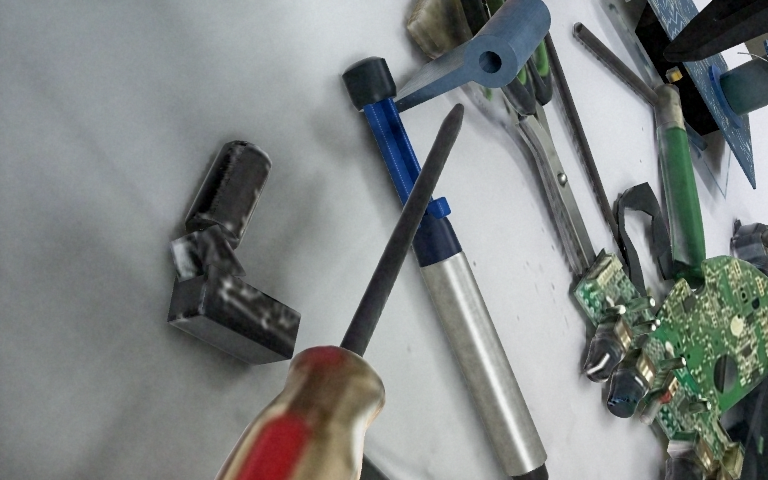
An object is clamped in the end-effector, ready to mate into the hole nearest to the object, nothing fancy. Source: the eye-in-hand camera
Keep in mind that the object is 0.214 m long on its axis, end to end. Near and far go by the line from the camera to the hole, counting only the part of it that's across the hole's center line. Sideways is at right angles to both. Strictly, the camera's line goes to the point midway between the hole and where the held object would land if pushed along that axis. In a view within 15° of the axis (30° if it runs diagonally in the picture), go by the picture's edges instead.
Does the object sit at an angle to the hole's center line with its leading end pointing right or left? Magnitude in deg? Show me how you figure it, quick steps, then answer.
Leading end at [459, 107]
50 mm back along its center line: [420, 188]
If it were straight, that would be at [398, 183]
The difference has a component of 19.8 px right
At about 3.41 px/mm, that's 19.8 / 3.41 = 5.8 mm
Its tail end leans asin(5.8 / 50) = 7° that way, so its leading end points left
Answer: Left, 7 degrees

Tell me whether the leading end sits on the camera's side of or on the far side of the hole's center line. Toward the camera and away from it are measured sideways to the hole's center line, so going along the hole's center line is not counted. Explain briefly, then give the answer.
Leading end at [459, 107], hole at [490, 62]
Gap along the axis ≈ 18.2 mm
Pushed straight in, it lands at [478, 84]
Its miss has a component of 24.5 px away from the camera
Scale that way ≈ 2.51 px/mm
Offset = 24.5 / 2.51 = 9.8 mm
Answer: Far side

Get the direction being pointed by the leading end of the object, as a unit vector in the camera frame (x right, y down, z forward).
[0.30, -0.59, 0.75]
